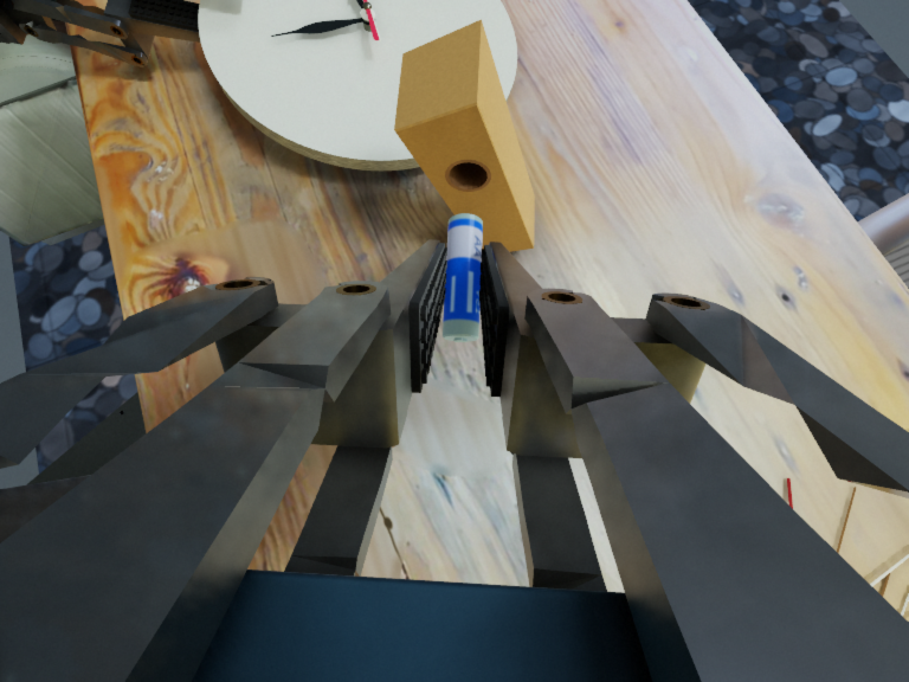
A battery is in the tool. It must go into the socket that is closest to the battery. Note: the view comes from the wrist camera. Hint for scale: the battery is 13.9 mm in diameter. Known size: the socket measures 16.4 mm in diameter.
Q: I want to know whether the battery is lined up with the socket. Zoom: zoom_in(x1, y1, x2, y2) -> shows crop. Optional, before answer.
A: zoom_in(290, 80, 580, 370)
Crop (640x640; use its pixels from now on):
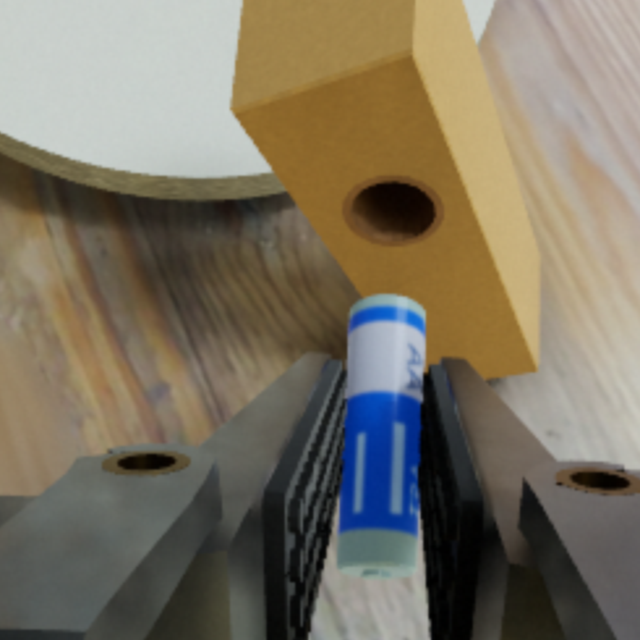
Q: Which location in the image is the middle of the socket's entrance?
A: (392, 213)
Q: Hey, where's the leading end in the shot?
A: (387, 313)
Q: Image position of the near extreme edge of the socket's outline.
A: (394, 181)
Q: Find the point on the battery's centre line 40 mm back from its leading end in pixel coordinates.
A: (378, 526)
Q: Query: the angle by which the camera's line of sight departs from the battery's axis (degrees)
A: 61°
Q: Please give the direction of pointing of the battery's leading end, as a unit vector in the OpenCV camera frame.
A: [0.05, -0.98, 0.17]
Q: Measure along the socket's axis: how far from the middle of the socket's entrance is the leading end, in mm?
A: 23.9 mm
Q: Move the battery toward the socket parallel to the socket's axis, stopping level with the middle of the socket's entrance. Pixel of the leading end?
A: (393, 200)
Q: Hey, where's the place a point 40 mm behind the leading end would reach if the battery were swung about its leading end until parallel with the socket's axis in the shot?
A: (376, 523)
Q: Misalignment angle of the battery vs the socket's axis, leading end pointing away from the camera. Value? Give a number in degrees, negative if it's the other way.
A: -3
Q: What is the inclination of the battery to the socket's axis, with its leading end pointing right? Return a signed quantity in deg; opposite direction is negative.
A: -1
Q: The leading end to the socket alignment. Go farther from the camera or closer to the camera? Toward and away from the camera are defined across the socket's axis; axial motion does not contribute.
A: Farther
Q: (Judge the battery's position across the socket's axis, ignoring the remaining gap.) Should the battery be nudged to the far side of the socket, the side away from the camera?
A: Yes
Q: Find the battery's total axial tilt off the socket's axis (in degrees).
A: 3°
